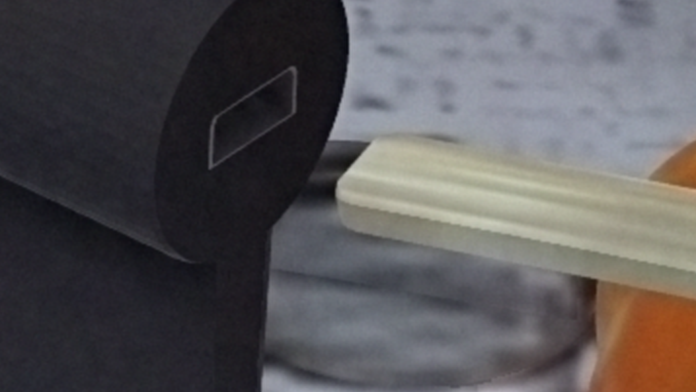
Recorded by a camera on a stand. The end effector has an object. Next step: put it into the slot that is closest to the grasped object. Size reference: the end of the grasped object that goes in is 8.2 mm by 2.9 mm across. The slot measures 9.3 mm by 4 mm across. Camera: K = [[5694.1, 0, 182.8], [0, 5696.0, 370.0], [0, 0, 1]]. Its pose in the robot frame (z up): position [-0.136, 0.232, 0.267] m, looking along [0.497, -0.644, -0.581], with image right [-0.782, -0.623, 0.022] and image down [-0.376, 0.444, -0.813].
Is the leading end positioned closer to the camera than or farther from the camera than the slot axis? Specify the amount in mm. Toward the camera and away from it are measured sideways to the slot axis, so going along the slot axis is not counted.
3.5 mm closer
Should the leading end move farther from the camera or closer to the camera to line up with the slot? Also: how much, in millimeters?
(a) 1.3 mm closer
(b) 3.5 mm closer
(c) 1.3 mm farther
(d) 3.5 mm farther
d
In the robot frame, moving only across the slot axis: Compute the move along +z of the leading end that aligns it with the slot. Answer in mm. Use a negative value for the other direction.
-1.6
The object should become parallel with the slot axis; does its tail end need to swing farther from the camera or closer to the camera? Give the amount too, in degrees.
3 degrees farther
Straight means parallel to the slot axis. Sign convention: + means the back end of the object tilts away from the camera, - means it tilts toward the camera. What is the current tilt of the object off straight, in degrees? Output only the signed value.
-3
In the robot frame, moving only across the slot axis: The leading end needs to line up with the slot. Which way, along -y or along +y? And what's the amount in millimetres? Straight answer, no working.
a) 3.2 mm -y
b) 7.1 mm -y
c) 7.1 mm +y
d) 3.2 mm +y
a
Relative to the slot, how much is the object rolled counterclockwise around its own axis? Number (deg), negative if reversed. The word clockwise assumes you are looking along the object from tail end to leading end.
10
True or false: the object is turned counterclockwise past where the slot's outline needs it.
True
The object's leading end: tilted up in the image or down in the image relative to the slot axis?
down
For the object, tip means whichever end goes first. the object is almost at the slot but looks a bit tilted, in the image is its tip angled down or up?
its tip is angled down.
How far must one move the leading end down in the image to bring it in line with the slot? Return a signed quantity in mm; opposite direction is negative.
-0.8
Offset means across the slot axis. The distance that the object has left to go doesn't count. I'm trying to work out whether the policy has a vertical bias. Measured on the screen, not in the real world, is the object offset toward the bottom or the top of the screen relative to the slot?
Bottom
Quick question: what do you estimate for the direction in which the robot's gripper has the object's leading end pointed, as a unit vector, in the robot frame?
[0.98, 0.08, -0.19]
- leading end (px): (360, 176)
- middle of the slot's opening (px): (253, 116)
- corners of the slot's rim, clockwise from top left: (213, 119), (294, 66), (292, 113), (212, 166)
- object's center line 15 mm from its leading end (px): (543, 212)
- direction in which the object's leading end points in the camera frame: [-0.82, -0.18, 0.54]
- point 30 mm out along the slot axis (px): (596, 270)
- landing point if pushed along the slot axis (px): (226, 116)
